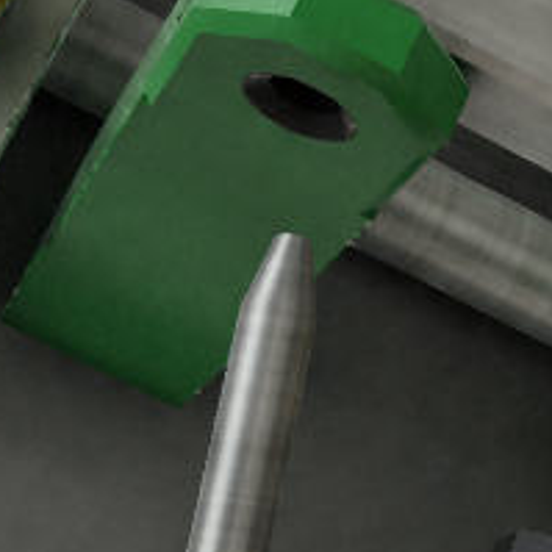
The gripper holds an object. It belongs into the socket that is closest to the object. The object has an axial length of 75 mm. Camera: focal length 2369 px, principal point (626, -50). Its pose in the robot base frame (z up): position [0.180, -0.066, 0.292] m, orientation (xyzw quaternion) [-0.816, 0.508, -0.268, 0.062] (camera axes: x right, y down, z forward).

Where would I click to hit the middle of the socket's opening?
(299, 107)
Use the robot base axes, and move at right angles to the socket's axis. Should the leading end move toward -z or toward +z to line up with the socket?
-z
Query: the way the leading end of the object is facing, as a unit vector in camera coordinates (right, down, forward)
[0.15, -0.92, 0.37]
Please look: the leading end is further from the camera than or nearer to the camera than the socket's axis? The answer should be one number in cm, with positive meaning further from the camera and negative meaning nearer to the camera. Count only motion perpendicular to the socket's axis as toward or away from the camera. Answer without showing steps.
-0.85
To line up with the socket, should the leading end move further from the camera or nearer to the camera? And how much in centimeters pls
0.85 cm further
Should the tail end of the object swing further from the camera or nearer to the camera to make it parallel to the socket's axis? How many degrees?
6.6 deg nearer
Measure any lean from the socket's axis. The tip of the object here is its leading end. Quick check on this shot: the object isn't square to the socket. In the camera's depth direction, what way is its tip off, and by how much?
Toward the camera, 6.6°
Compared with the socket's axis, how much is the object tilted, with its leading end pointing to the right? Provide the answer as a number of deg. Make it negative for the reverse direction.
-13.5
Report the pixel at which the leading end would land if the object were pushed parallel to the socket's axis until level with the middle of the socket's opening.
(364, 92)
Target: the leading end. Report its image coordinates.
(294, 238)
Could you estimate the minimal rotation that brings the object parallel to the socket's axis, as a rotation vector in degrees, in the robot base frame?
[0, 5, -14]
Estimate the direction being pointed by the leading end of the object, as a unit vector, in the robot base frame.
[0.97, 0.24, 0.09]
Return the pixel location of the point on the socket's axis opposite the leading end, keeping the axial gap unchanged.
(229, 249)
